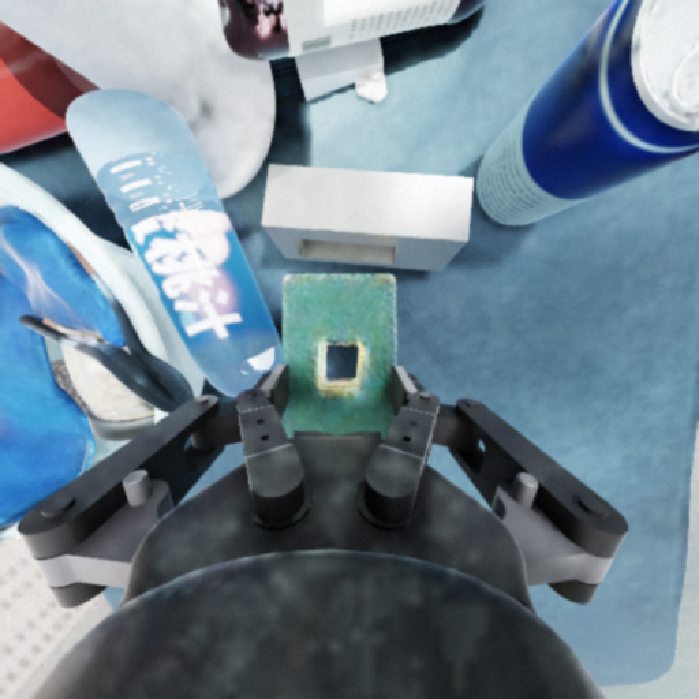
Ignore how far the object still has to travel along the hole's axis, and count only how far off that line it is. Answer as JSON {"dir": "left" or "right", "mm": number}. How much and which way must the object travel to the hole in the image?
{"dir": "right", "mm": 1.9}

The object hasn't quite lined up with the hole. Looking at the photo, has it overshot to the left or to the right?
It has overshot to the left.

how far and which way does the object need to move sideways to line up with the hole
1.9 mm right

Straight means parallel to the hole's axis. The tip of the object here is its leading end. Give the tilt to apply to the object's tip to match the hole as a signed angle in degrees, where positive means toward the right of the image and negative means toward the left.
+6°

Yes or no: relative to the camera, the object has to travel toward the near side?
No

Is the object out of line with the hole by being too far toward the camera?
Yes

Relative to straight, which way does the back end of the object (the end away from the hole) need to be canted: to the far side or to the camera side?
Camera side
